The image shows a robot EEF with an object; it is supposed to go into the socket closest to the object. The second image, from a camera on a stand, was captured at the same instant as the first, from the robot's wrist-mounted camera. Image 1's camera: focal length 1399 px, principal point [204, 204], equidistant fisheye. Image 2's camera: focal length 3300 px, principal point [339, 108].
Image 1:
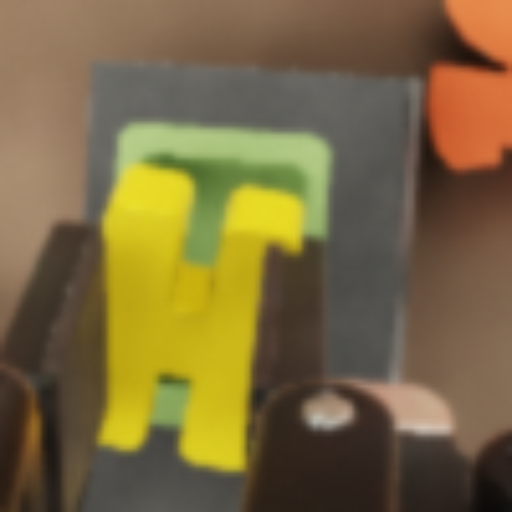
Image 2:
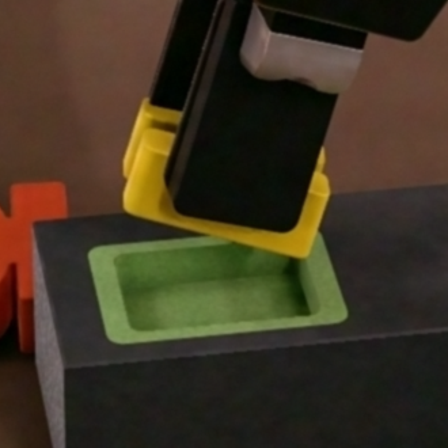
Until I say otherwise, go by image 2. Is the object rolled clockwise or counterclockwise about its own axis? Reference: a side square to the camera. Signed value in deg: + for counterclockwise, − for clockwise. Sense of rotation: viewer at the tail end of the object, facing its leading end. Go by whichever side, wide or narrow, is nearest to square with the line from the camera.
9.2

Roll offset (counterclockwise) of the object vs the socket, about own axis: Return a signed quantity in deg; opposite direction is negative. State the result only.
-9.3

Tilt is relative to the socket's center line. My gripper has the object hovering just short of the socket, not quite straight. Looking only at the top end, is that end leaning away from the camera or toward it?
Away from the camera.

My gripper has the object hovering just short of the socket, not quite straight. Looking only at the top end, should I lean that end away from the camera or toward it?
Toward the camera.
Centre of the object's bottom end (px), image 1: [192, 295]
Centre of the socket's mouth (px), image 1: [214, 282]
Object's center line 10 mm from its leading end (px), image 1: [183, 334]
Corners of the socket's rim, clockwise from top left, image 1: [137, 153], [308, 166], [291, 410], [125, 392]
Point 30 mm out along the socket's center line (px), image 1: [163, 319]
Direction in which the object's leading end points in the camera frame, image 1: [0.09, -0.40, 0.91]
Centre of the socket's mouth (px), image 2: [216, 284]
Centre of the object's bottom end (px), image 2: [214, 210]
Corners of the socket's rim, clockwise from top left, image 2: [111, 254], [298, 237], [324, 314], [130, 332]
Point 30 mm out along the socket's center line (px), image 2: [217, 136]
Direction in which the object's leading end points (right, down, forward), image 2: [-0.30, 0.88, 0.36]
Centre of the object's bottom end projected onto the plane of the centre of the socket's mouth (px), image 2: [213, 283]
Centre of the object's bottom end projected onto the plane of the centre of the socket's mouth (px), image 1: [216, 278]

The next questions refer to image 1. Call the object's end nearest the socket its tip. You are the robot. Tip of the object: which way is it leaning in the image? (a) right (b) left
b
